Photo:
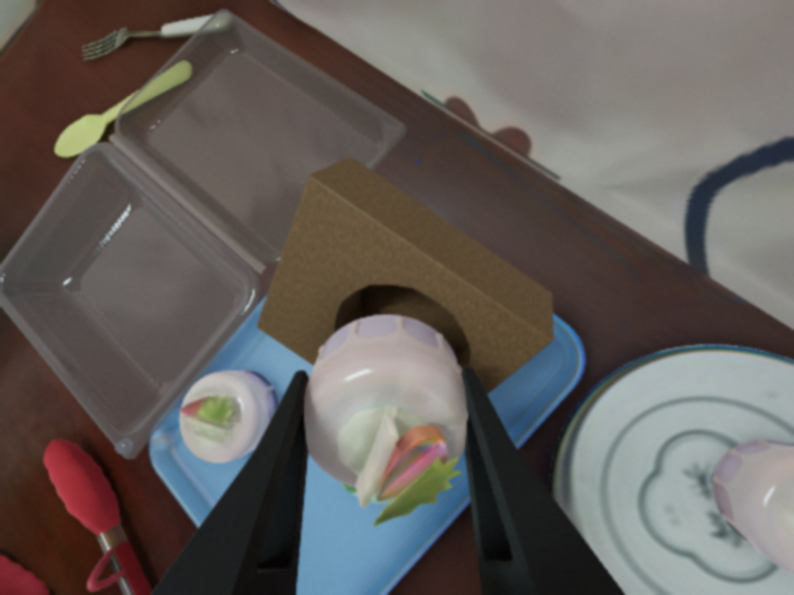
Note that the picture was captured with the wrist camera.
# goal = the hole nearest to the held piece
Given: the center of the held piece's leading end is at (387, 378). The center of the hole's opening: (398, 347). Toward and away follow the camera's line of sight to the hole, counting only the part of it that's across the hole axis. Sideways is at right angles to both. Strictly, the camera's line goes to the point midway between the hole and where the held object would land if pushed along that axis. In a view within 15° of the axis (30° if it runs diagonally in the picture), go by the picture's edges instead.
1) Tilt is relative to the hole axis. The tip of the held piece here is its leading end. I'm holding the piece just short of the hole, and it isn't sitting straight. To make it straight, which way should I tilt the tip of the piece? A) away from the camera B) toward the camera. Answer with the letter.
B
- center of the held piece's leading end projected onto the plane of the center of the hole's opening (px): (397, 358)
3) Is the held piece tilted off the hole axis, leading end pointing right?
no
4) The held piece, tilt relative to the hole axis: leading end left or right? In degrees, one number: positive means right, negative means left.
-16
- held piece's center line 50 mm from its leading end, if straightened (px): (335, 476)
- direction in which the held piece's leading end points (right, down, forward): [-0.02, -0.40, 0.92]
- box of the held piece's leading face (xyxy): [314, 314, 458, 433]
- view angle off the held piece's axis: 36°
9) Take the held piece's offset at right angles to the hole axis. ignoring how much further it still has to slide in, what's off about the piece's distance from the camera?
it's too far
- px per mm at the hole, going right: 2.1
